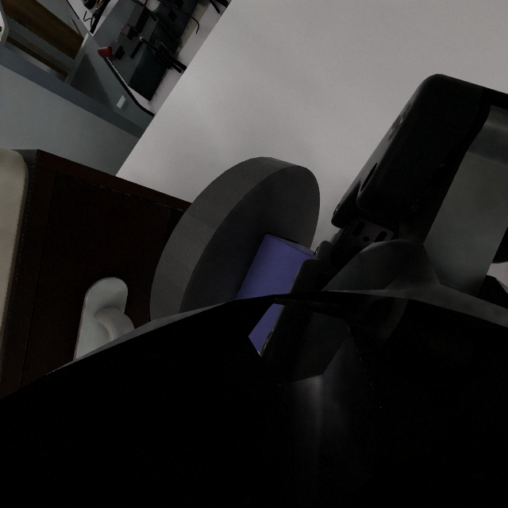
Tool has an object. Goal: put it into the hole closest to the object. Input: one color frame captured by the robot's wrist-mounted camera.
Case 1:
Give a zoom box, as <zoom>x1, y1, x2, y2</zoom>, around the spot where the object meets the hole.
<zoom>150, 190, 340, 380</zoom>
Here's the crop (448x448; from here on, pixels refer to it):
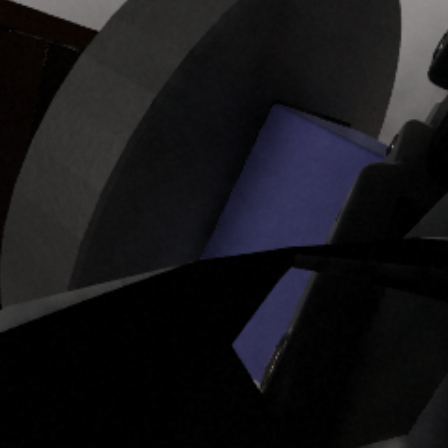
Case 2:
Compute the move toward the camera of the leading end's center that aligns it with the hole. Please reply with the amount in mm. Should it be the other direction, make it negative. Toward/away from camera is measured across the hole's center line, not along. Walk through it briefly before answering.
Leading end at (276, 209), hole at (276, 204)
Gap along the axis ≈ 2.2 mm
Pushed straight in, it lands at (270, 205)
Its miss has a component of 5.0 px toward the camera
Scale that way ≈ 1.25 px/mm
Offset = 5.0 / 1.25 = 4.0 mm
Answer: -4.0
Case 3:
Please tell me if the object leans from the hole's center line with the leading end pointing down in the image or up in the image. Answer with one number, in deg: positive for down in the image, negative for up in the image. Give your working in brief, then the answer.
Leading end at (276, 209)
10 mm back along its center line: (304, 226)
If it were straight, that would be at (304, 226)
The difference has a component of 0.6 px down in the image
At about 3.54 px/mm, that's 0.6 / 3.54 = 0.2 mm
Its tail end leans asin(0.2 / 10) = 1° that way, so its leading end points up in the image
Answer: -1
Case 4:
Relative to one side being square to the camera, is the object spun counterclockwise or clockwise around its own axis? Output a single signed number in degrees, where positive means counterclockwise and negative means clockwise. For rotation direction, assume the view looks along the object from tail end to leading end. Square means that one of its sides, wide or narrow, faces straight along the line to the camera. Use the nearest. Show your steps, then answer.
Across its leading end, its midline runs from (234, 294) to (320, 117)
Square to the camera, that would run from (222, 296) to (329, 123)
So it's rolled about 15° counterclockwise
Answer: 15
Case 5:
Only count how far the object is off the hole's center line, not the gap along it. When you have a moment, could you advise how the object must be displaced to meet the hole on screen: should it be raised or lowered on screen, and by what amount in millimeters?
Raised, 1.2 mm
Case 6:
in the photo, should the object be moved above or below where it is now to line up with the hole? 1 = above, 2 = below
1
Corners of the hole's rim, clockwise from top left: (273, 98), (352, 123), (278, 275), (177, 310)
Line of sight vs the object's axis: 68°
